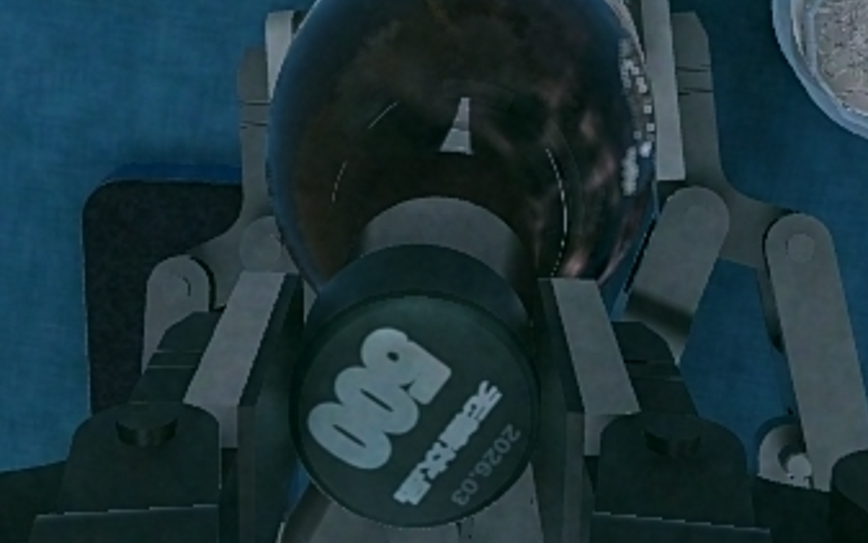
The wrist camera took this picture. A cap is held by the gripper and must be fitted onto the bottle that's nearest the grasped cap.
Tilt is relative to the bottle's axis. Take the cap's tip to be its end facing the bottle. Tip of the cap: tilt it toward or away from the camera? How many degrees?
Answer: Toward, 4°
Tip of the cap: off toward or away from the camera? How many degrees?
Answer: Away, 4°
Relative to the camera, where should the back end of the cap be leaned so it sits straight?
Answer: Away from the camera
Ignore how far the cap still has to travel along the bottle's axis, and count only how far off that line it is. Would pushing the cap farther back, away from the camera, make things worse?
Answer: Yes
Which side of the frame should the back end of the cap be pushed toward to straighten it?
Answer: Left
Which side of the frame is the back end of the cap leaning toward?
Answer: Right
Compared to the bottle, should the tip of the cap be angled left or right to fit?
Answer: Right.
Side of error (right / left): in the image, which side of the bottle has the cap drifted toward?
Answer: Left
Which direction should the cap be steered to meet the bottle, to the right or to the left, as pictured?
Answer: It should be steered to the right.
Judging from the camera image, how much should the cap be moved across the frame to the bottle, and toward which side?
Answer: 1 mm toward the right
